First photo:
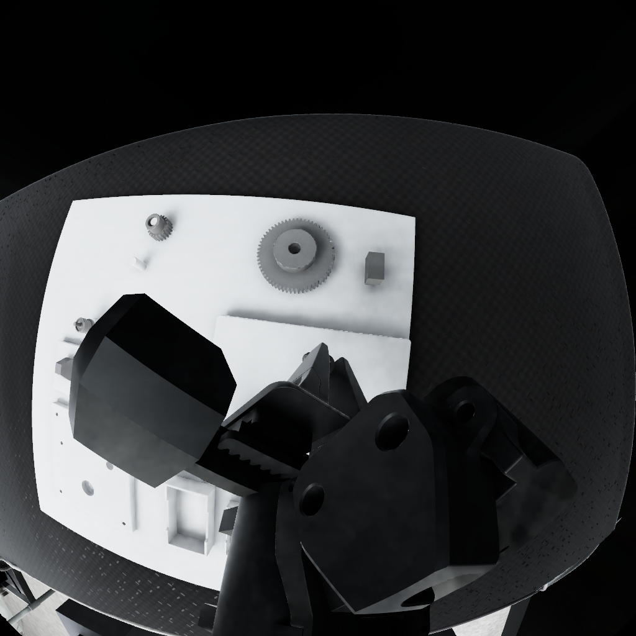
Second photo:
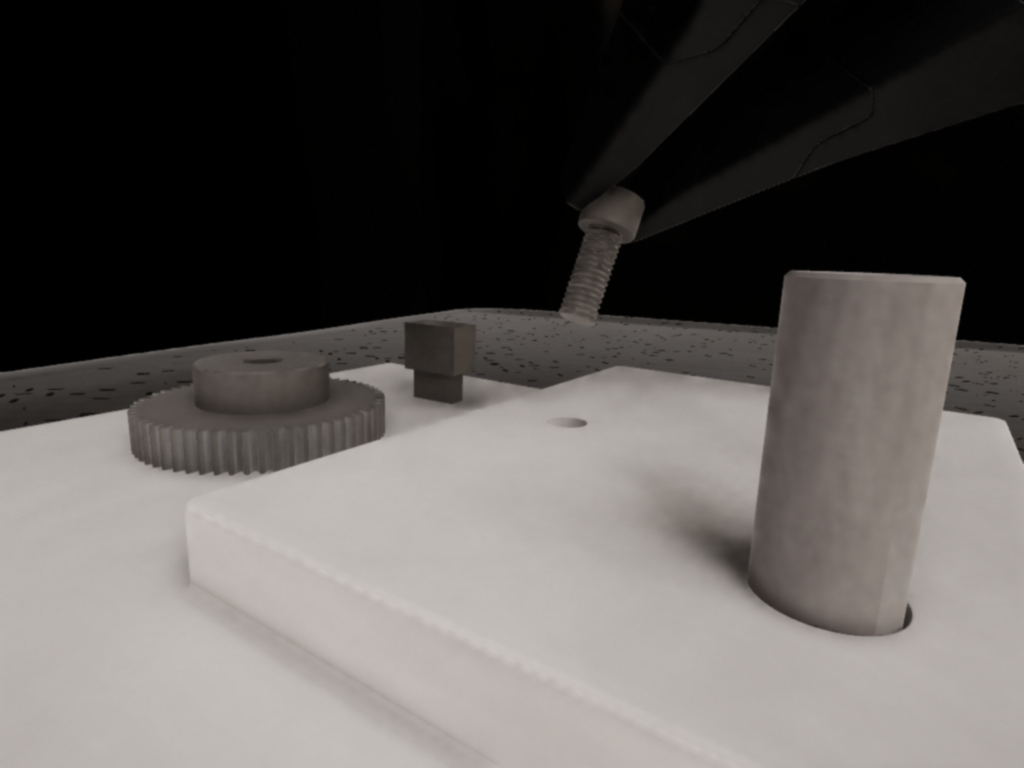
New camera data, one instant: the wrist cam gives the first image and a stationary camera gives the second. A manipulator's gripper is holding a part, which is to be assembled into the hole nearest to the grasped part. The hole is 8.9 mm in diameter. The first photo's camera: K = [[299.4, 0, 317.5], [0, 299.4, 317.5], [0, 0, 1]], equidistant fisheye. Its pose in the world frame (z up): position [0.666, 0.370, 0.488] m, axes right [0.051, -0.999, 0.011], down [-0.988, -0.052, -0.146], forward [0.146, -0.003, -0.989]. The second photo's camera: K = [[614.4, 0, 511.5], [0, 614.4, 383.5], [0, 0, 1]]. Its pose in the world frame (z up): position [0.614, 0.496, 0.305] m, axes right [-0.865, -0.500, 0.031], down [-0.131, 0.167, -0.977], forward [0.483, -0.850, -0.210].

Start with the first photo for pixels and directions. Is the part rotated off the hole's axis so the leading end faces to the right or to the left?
left
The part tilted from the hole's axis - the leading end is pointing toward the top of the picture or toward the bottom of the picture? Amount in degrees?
up, 8°
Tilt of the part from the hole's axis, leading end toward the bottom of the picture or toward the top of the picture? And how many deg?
up, 8°
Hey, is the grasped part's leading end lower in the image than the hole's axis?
yes
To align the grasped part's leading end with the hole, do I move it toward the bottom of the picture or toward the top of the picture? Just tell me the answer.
up
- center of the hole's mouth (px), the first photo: (309, 357)
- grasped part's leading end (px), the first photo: (307, 358)
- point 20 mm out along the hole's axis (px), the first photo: (309, 357)
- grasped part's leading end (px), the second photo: (576, 319)
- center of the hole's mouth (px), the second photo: (566, 421)
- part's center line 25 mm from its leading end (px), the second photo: (612, 211)
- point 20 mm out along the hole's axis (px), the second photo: (571, 332)
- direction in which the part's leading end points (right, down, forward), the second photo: [-0.32, 0.94, -0.07]
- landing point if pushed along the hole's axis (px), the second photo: (570, 423)
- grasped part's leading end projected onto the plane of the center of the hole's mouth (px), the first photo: (308, 359)
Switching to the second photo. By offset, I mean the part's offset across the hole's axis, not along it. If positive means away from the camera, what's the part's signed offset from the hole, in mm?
-1.3 mm
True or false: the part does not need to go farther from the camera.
False
